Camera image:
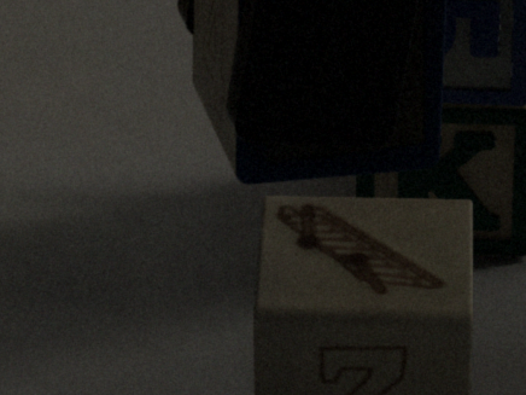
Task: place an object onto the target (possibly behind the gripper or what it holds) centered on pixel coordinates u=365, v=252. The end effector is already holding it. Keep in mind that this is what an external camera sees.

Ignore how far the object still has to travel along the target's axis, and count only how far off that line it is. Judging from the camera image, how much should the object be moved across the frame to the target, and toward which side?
7.3 mm toward the right
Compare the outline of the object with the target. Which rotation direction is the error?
Counterclockwise
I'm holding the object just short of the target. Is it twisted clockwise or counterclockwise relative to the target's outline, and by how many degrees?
Counterclockwise, 15.2 degrees.
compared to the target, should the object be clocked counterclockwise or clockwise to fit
clockwise
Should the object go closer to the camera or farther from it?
Farther
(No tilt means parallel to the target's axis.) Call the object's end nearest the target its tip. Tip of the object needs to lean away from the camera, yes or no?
Yes
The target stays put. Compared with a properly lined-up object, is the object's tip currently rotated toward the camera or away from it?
The tip is rotated 6.5° toward the camera.
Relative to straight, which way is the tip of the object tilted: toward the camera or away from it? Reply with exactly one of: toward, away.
toward
